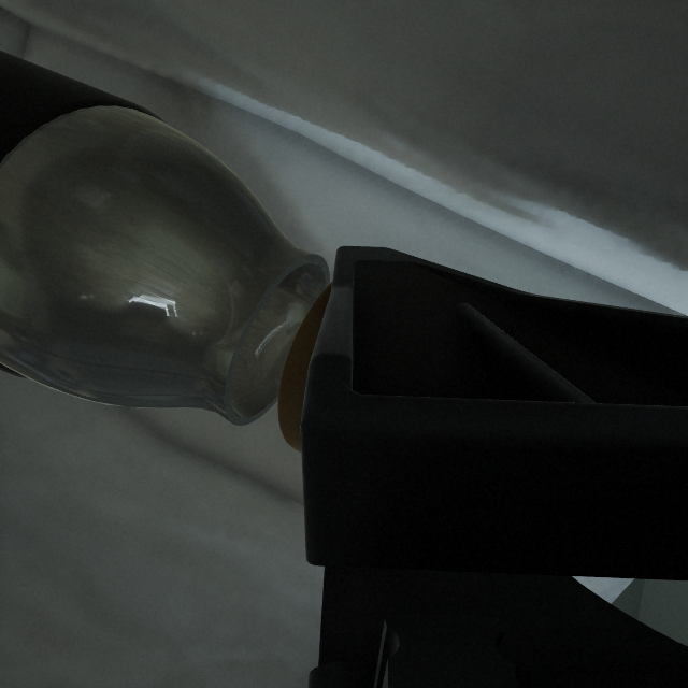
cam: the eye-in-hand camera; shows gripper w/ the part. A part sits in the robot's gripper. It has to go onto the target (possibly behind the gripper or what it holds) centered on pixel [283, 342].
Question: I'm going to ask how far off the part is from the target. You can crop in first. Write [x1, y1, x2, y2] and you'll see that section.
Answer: [120, 170, 470, 520]
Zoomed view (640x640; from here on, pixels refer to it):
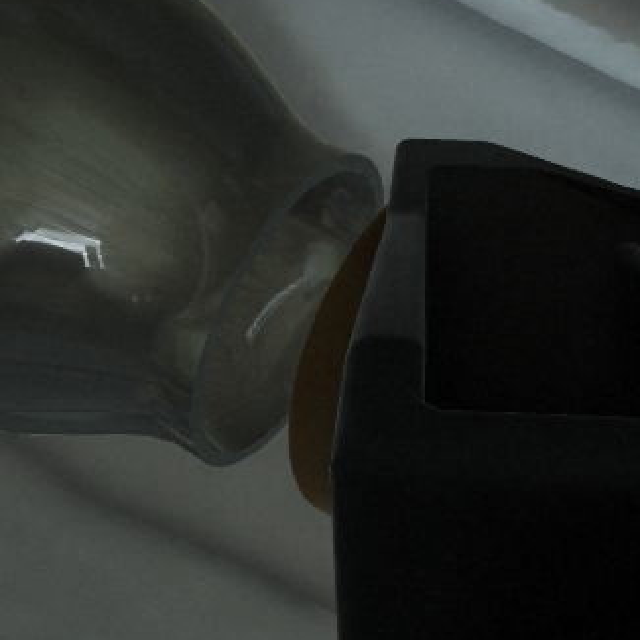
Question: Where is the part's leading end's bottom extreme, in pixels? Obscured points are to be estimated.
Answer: [326, 510]
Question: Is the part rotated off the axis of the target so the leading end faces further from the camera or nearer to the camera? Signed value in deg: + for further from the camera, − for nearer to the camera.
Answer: +12
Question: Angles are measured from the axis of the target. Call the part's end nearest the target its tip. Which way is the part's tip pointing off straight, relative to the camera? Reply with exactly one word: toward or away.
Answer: away
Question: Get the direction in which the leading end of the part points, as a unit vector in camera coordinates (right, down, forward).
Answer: [-0.82, -0.36, 0.44]
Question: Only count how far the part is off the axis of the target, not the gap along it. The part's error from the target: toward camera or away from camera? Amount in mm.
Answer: Away from camera, 18.6 mm.
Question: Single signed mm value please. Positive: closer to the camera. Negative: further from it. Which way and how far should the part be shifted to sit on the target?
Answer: 18.6
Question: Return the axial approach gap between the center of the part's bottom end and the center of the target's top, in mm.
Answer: 8.7
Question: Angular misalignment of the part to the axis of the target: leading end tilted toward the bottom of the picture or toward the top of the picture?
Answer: Down
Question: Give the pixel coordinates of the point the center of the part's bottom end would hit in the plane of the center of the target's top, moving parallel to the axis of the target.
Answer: [350, 315]
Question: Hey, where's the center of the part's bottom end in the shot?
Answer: [405, 342]
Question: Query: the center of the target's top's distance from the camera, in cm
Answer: 10.8 cm
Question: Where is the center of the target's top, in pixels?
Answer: [298, 314]
